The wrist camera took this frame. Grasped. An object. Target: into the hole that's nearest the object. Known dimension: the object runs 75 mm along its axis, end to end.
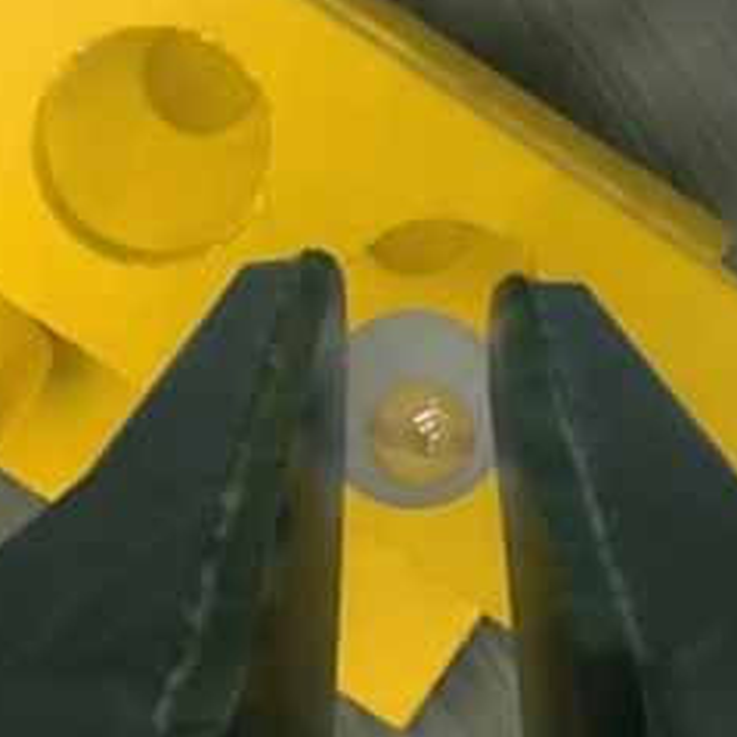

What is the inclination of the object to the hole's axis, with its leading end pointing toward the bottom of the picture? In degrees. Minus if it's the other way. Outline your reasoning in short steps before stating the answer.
Leading end at (422, 435)
50 mm back along its center line: (417, 420)
If it were straight, that would be at (447, 604)
The difference has a component of 177.7 px toward the top of the picture
At about 14.09 px/mm, that's 177.7 / 14.09 = 12.6 mm
Its back end leans asin(12.6 / 50) = 15° that way, so its leading end points toward the bottom of the picture
Answer: 15

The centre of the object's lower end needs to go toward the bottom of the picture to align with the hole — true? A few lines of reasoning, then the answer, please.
Leading end at (422, 435), hole at (442, 337)
Gap along the axis ≈ 2.2 mm
Pushed straight in, it lands at (421, 430)
Its miss has a component of 93.0 px toward the bottom of the picture
Scale that way ≈ 10.79 px/mm
Offset = 93.0 / 10.79 = 8.6 mm
Answer: No

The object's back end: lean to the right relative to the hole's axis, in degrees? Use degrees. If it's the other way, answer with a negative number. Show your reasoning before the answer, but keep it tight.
Leading end at (422, 435)
50 mm back along its center line: (417, 420)
If it were straight, that would be at (447, 604)
The difference has a component of 29.0 px to the left
At about 14.16 px/mm, that's 29.0 / 14.16 = 2.0 mm
Its back end leans asin(2.0 / 50) = 2° that way, so its leading end points to the right
Answer: -2

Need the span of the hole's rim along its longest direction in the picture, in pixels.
236 px

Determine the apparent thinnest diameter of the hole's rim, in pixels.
232 px

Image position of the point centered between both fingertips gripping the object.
(407, 242)

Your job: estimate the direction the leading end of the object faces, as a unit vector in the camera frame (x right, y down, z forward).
[0.01, 0.23, 0.97]
